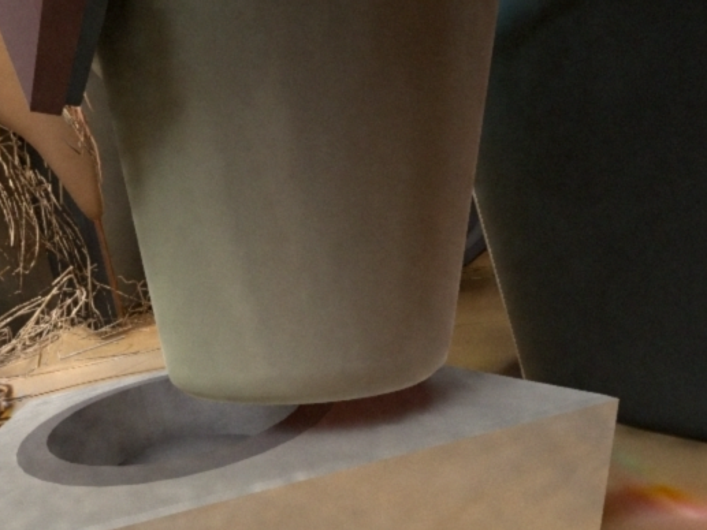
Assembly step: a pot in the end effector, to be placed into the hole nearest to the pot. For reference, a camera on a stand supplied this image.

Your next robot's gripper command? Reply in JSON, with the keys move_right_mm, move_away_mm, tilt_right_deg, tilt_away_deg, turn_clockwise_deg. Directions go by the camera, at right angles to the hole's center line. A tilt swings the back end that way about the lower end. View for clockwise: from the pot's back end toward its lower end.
{"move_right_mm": -26.1, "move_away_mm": 5.2, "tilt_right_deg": -4, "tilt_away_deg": -3, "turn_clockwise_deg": 0}
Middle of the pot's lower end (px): (292, 373)
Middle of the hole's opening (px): (174, 404)
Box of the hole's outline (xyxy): [47, 369, 304, 466]
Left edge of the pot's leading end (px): (175, 385)
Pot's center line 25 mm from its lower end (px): (284, 242)
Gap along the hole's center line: 0.0039 m
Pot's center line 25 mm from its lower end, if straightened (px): (277, 243)
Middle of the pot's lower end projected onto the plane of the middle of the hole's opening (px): (294, 391)
